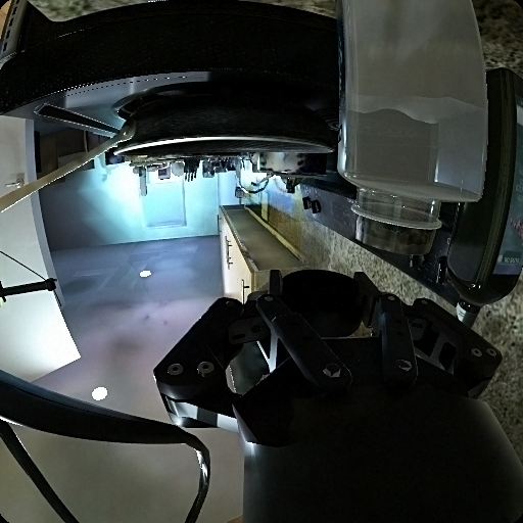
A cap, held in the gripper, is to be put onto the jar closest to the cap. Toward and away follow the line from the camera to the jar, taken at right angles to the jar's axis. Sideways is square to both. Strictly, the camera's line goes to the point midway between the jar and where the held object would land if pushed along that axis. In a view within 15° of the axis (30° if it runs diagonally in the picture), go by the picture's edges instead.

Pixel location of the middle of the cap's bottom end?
(323, 287)
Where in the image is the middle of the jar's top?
(392, 240)
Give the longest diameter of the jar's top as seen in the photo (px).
78 px
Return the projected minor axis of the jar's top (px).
21 px
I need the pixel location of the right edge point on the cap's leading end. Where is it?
(367, 296)
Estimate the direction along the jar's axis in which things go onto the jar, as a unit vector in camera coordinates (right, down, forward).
[0.01, -0.92, -0.39]
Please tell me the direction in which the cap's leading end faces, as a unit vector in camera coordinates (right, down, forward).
[0.02, -0.92, -0.38]
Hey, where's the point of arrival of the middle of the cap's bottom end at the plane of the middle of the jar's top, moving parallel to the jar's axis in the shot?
(329, 238)
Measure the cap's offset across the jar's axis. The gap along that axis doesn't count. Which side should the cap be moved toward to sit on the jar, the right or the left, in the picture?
right
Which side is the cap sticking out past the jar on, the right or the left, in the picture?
left
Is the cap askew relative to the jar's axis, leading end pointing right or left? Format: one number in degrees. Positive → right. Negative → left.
0
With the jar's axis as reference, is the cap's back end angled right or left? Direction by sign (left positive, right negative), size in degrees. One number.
0
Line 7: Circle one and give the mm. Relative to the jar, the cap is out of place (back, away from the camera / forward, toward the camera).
Forward, toward the camera, 18 mm
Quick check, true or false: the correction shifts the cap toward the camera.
False
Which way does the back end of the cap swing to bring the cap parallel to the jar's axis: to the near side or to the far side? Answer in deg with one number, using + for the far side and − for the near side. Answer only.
1
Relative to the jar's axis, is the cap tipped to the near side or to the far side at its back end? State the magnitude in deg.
Near side, 1 deg
